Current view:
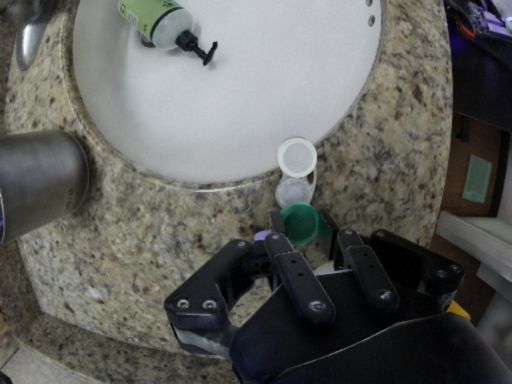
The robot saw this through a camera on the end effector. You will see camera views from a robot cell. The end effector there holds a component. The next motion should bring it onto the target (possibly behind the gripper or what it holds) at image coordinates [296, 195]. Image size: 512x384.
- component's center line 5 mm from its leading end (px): (298, 223)
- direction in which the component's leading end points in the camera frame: [-0.02, -0.23, 0.97]
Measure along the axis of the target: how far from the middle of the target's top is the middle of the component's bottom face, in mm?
Unclear at this size: roughly 3 to 23 mm. A closer look would help.
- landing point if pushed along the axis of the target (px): (292, 212)
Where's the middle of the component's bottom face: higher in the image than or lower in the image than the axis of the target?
lower
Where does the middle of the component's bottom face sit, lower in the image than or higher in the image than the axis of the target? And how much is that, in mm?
lower, 14.0 mm
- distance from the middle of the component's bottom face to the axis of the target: 14.2 mm
